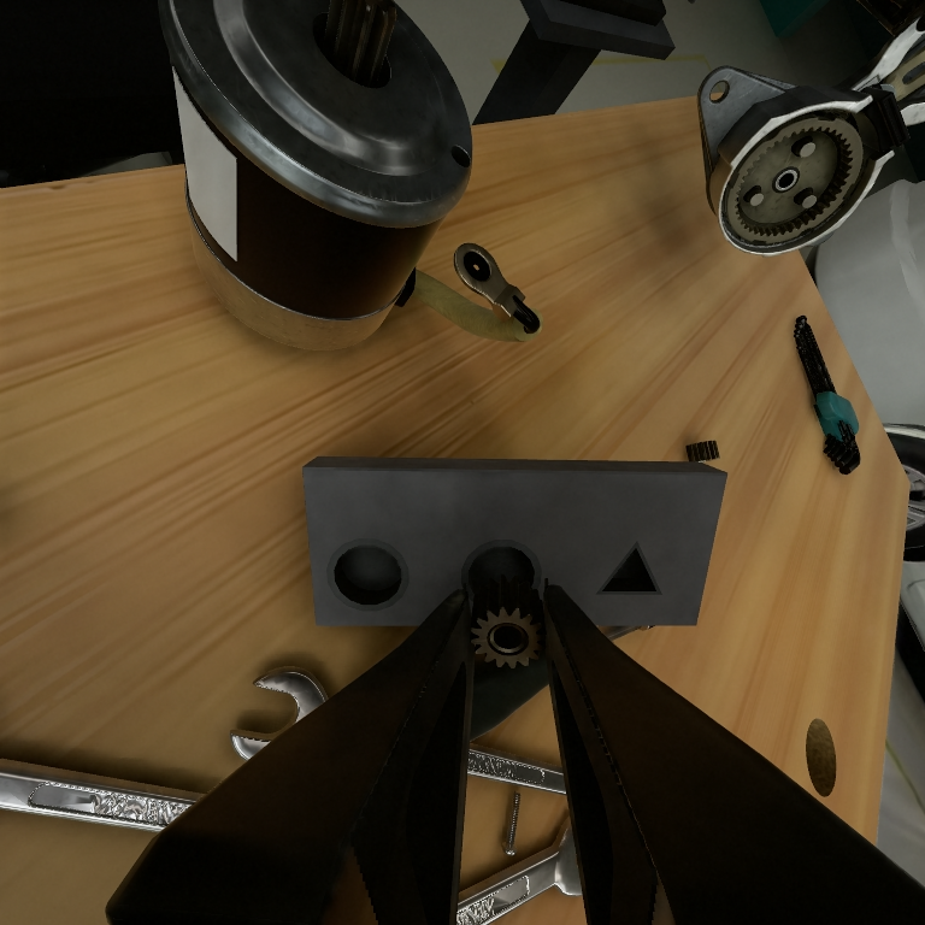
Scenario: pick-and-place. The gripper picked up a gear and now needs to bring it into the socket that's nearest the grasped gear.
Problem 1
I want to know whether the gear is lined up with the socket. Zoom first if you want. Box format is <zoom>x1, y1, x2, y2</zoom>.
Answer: <zoom>430, 520, 570, 660</zoom>
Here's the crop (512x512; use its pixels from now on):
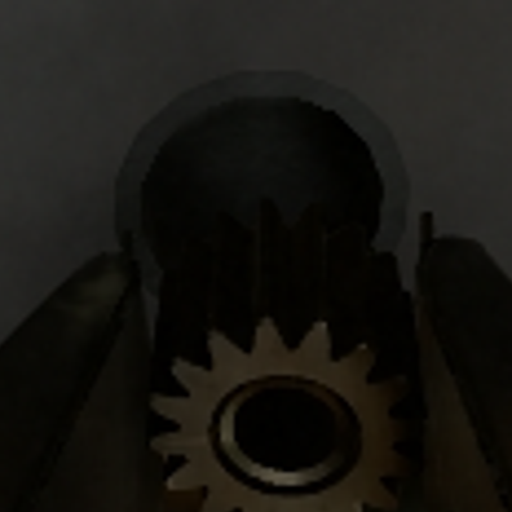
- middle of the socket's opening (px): [261, 205]
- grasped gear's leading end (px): [284, 303]
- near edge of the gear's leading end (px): [258, 198]
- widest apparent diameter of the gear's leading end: 252 px
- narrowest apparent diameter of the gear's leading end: 204 px
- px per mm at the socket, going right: 12.0
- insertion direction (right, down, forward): [-0.03, -0.25, 0.97]
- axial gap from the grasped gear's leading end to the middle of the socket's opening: 13.3 mm
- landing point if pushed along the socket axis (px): [261, 206]
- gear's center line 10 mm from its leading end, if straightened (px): [305, 394]
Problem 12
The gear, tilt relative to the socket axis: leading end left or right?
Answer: right
